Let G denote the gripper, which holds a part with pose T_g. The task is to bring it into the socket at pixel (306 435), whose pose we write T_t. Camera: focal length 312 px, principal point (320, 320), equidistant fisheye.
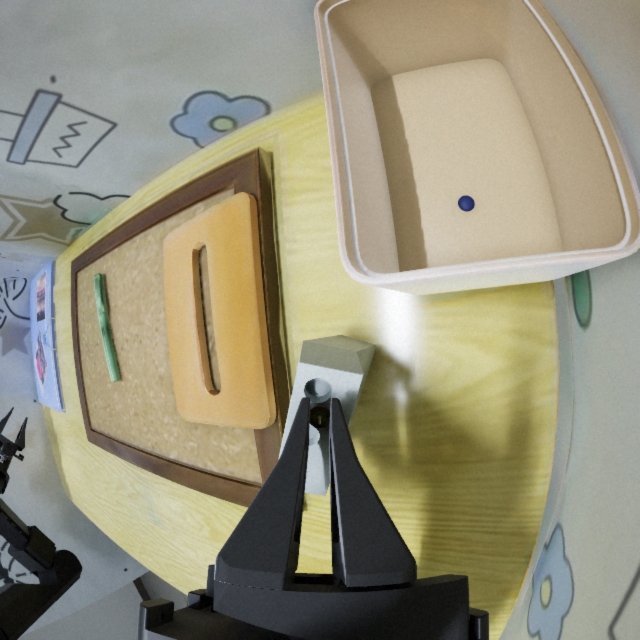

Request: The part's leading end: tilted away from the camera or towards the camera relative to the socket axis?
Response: Away

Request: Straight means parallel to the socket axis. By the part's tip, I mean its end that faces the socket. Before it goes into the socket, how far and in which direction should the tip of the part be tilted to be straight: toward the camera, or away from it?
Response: 8° toward the camera

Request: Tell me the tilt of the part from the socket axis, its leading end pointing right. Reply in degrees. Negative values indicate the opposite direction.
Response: 0

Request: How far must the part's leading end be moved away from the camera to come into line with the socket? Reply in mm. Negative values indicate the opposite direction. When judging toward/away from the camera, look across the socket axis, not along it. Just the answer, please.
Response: 14.0

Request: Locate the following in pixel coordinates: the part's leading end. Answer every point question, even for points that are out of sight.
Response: (319, 415)

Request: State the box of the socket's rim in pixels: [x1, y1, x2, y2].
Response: [293, 425, 319, 446]

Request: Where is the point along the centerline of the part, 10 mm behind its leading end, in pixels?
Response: (319, 424)

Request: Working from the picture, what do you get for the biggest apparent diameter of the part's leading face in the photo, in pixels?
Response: 22 px

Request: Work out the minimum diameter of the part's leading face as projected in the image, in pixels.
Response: 20 px

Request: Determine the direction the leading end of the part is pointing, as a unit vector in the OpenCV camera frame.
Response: [0.00, -0.09, 1.00]

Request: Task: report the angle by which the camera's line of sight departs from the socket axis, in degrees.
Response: 35°

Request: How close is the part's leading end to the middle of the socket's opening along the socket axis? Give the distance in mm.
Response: 3.1 mm

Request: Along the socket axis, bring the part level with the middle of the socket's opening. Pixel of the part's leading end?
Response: (319, 411)

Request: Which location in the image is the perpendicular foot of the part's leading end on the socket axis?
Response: (306, 439)
